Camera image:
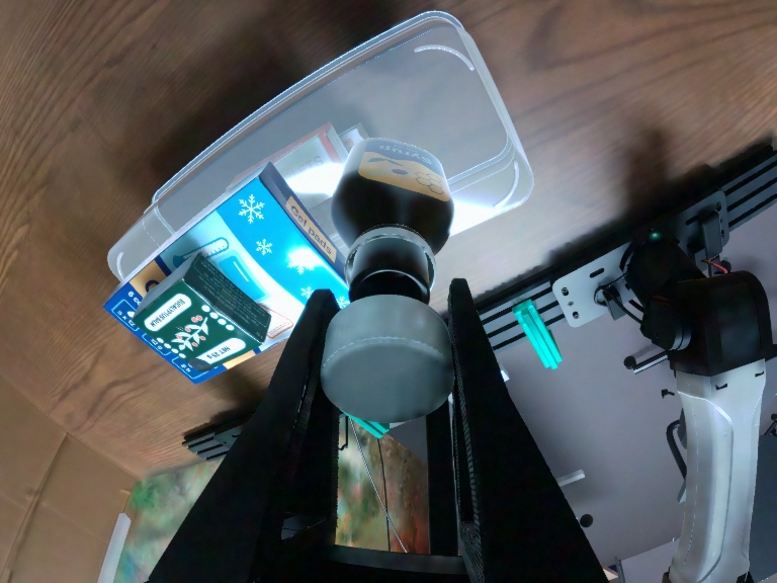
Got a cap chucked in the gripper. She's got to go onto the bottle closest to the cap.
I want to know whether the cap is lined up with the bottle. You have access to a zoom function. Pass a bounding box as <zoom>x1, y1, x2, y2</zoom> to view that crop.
<zoom>310, 200, 560, 450</zoom>
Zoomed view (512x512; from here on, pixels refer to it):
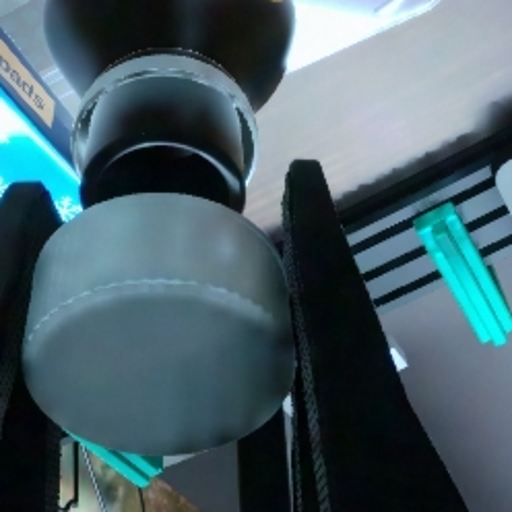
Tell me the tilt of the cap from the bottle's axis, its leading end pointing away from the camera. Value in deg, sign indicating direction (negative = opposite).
+1
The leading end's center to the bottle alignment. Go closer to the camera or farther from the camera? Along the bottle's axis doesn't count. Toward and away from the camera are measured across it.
Farther
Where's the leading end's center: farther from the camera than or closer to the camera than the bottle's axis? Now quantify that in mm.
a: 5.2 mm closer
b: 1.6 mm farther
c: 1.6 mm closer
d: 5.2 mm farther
a
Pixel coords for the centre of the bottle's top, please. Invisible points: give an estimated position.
(162, 200)
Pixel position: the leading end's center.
(160, 293)
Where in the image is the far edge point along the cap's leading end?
(156, 376)
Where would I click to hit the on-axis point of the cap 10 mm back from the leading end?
(158, 356)
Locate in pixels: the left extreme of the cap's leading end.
(33, 288)
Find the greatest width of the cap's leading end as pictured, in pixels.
253 px
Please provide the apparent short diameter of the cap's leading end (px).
184 px
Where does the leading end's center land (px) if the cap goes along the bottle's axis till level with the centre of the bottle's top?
(165, 172)
